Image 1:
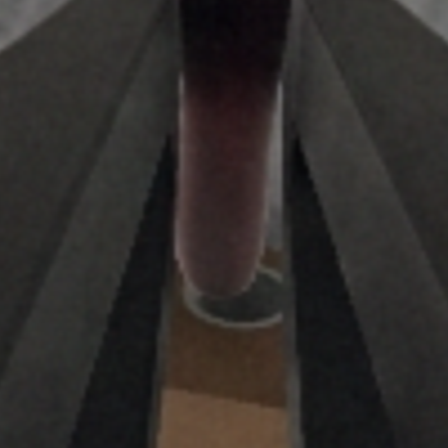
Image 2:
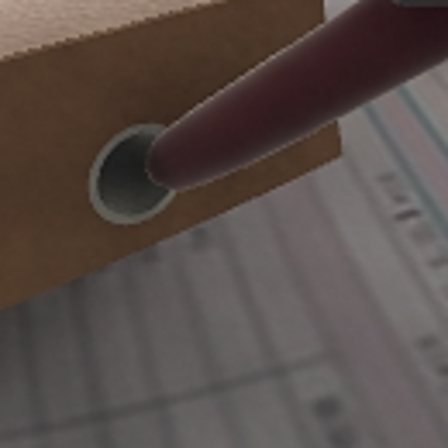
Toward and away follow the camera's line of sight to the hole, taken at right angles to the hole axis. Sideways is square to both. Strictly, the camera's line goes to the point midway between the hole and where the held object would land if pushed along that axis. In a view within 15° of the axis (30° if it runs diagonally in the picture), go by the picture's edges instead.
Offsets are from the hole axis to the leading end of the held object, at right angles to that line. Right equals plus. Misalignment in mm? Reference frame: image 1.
-3 mm

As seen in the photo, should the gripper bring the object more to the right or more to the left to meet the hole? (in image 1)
It should bring it more to the right.

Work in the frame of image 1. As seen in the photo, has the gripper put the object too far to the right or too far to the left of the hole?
It has put it too far to the left.

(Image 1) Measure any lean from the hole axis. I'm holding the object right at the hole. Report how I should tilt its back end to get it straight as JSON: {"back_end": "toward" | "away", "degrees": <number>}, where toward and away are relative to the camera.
{"back_end": "away", "degrees": 27}

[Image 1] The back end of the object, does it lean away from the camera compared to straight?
No
